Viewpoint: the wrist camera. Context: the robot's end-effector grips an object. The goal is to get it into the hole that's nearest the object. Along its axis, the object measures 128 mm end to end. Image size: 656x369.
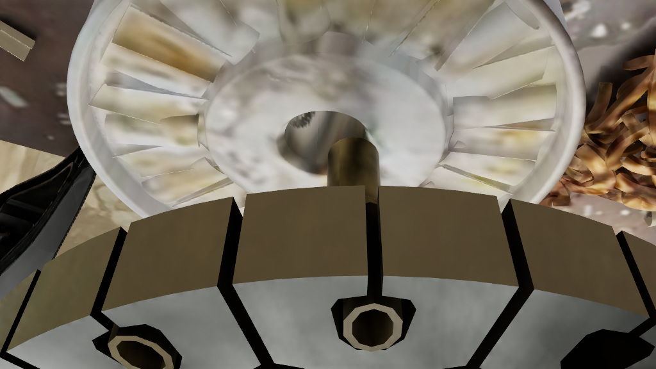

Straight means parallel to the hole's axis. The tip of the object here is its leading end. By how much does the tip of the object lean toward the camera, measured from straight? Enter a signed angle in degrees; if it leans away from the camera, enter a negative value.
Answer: -9°

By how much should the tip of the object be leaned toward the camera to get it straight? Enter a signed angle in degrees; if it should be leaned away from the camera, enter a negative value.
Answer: 9°

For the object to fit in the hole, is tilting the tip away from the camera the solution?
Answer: No

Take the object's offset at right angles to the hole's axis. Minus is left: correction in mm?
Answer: -8 mm

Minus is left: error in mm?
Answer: 8 mm

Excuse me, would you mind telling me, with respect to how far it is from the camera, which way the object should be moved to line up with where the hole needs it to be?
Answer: Farther from the camera

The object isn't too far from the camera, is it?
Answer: No, it isn't.
